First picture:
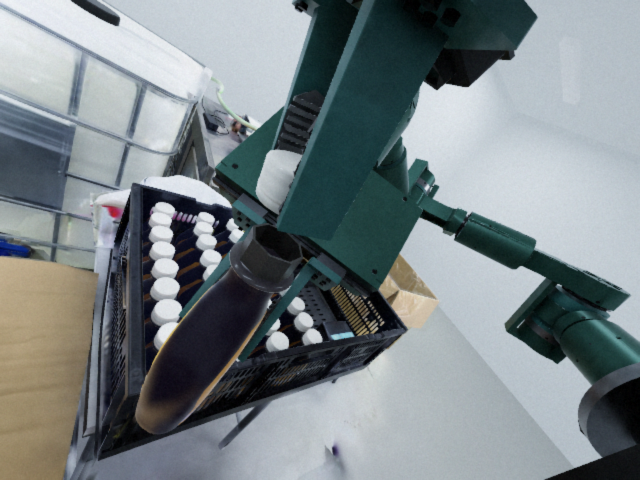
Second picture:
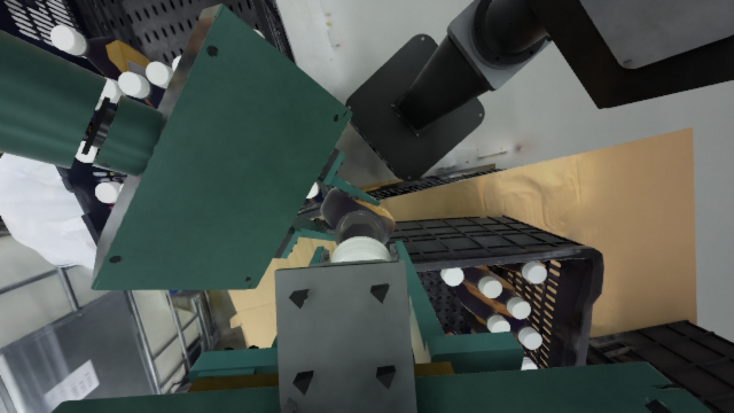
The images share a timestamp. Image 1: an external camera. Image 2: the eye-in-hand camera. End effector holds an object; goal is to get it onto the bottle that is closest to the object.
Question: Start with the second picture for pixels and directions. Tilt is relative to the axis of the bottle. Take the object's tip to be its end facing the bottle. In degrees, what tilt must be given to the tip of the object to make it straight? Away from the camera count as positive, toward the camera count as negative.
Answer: +12°

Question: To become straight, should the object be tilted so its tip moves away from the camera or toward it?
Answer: It should be tilted so its tip moves away from the camera.

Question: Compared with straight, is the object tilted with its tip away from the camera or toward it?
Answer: It's tilted with its tip toward the camera.

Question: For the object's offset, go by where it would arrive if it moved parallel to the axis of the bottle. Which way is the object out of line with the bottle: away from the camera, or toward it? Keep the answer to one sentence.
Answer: It is out of line away from the camera.
